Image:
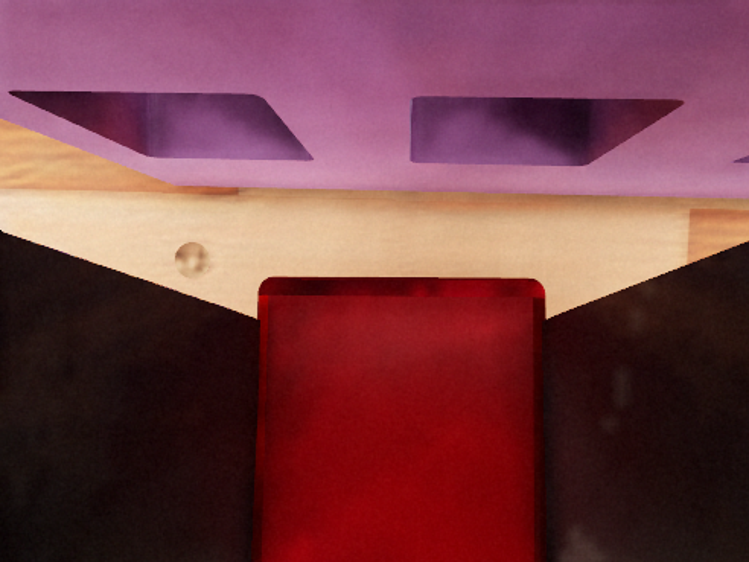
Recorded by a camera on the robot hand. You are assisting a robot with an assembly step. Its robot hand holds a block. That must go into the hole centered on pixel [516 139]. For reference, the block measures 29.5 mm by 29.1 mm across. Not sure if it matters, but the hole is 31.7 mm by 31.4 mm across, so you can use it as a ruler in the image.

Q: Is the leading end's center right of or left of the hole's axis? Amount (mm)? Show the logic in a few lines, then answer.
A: Leading end at (403, 286), hole at (516, 139)
Gap along the axis ≈ 21.9 mm
Pushed straight in, it lands at (409, 114)
Its miss has a component of 108.0 px left
Scale that way ≈ 7.37 px/mm
Offset = 108.0 / 7.37 = 14.7 mm
Answer: left, 14.7 mm

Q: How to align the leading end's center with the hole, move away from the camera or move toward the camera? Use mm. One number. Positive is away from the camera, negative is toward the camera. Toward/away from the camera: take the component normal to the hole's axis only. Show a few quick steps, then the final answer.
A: Leading end at (403, 286), hole at (516, 139)
Gap along the axis ≈ 21.9 mm
Pushed straight in, it lands at (409, 114)
Its miss has a component of 25.8 px toward the camera
Scale that way ≈ 2.31 px/mm
Offset = 25.8 / 2.31 = 11.2 mm
Answer: +11.2

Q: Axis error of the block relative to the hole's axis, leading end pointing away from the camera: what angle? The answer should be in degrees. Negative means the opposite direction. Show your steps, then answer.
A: Leading end at (403, 286)
30 mm back along its center line: (401, 523)
If it were straight, that would be at (396, 513)
The difference has a component of 11.1 px toward the camera
At about 4.08 px/mm, that's 11.1 / 4.08 = 2.7 mm
Its back end leans asin(2.7 / 30) = 5° that way, so its leading end points away from the camera
Answer: +5

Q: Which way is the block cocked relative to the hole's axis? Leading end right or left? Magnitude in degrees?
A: left, 2°

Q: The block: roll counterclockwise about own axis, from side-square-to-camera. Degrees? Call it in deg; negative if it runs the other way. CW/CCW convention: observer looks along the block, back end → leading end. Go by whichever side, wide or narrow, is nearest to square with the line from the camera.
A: +2
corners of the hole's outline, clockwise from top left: (409, 95), (690, 99), (585, 166), (410, 162)
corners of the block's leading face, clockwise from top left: (253, 274), (549, 276), (498, 293), (317, 291)
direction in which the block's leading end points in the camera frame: [0.01, -1.00, 0.06]
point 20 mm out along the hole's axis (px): (511, 275)
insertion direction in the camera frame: [0.03, -1.00, -0.04]
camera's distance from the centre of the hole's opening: 7.5 cm
